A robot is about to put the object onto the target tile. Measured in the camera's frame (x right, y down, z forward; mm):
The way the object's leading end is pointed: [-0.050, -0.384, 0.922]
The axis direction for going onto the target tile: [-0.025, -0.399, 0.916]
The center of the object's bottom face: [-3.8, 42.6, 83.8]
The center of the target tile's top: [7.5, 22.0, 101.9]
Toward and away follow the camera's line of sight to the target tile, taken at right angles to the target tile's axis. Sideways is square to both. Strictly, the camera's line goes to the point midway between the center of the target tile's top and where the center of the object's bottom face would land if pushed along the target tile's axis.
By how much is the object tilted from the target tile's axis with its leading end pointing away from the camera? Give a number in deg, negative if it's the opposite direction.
1
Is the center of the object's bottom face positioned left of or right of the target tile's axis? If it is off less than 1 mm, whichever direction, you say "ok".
Left
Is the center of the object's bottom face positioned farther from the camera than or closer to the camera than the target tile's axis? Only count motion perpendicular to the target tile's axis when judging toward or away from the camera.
Farther
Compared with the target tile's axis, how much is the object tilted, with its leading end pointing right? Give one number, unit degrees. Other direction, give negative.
-1
